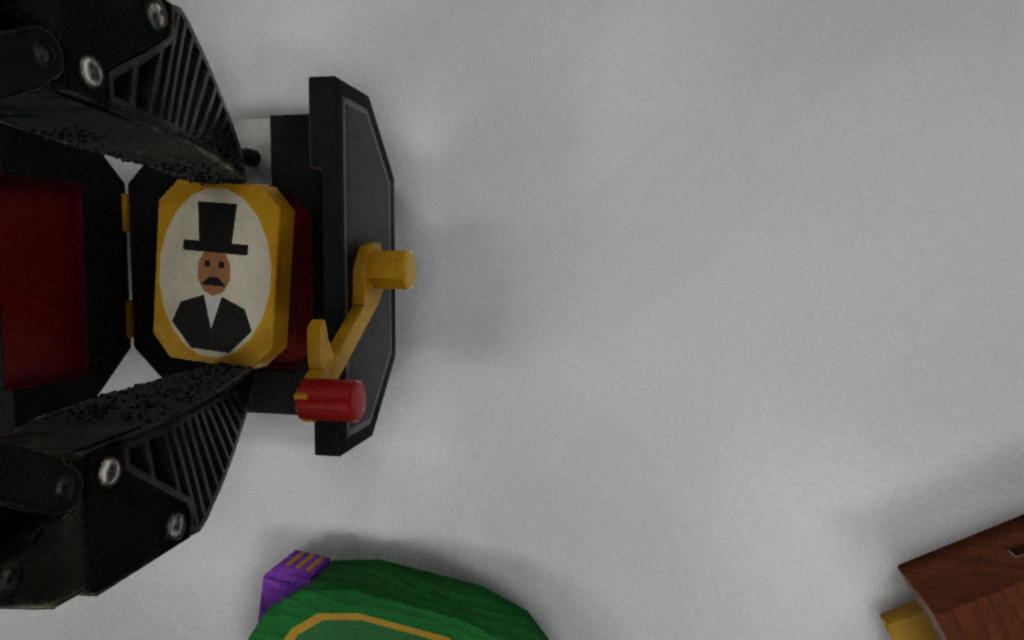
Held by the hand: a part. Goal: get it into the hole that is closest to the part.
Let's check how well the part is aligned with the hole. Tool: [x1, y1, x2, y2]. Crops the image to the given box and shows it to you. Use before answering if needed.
[80, 130, 400, 450]
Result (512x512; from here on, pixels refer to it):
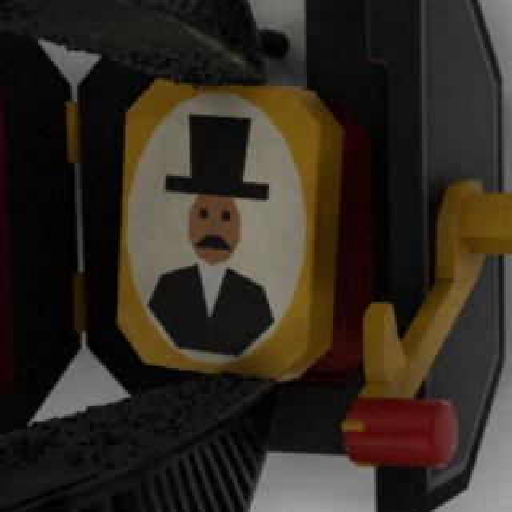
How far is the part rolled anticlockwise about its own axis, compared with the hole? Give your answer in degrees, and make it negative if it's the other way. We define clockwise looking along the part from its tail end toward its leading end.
-5
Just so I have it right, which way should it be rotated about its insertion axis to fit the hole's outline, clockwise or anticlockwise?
Anticlockwise
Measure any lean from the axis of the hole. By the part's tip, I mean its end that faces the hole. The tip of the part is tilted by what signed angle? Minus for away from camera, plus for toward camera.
+4°
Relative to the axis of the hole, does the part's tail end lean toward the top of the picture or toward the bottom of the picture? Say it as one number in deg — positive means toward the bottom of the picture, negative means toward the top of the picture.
-1
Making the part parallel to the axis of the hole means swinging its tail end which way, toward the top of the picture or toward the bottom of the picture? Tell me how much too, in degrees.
1° down
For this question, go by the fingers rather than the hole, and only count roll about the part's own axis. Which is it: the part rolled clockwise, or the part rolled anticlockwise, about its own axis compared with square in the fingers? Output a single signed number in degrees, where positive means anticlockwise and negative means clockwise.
-6
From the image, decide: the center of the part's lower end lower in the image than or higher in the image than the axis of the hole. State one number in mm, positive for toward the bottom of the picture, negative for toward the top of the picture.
-2.4
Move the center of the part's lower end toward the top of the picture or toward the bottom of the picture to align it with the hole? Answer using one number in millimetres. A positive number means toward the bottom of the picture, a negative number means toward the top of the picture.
2.4
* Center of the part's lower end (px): (241, 229)
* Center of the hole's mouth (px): (266, 242)
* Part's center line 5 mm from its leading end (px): (222, 229)
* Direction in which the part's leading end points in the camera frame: [0.28, -0.06, 0.96]
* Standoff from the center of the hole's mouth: 8.2 mm
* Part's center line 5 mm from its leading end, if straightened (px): (224, 229)
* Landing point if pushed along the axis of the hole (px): (268, 228)
